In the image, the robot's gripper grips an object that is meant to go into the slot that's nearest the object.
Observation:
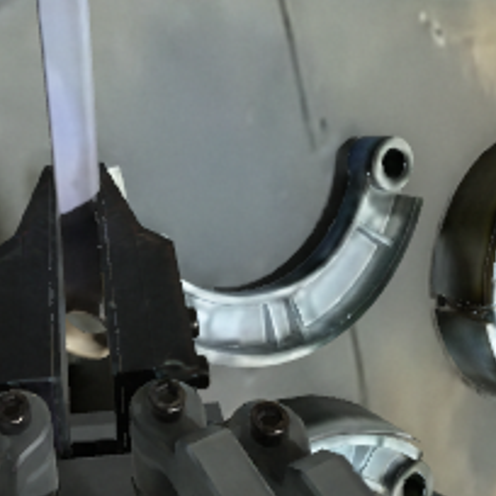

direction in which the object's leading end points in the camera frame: [0.05, 0.84, 0.54]
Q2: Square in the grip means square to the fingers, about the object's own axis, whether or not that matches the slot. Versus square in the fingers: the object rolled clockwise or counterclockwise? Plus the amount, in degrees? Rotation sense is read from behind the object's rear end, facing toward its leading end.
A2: 17.5° clockwise
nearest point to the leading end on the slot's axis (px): [87, 353]
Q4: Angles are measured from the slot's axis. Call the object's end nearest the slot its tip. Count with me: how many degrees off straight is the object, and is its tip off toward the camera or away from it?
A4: 9.2 degrees, away from the camera.
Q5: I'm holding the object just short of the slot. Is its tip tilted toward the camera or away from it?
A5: Away from the camera.
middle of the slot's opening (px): [94, 441]
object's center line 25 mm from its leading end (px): [81, 267]
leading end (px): [87, 348]
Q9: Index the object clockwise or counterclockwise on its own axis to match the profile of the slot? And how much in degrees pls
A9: 17.8° counterclockwise
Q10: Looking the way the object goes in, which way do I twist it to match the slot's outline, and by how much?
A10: Counterclockwise, 17.8°
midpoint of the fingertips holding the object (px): [74, 167]
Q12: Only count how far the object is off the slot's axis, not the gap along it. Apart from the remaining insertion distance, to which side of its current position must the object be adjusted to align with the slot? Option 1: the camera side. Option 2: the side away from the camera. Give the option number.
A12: 1
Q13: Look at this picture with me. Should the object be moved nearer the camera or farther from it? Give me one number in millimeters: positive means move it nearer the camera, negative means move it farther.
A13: +1.6 mm
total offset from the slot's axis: 1.6 mm
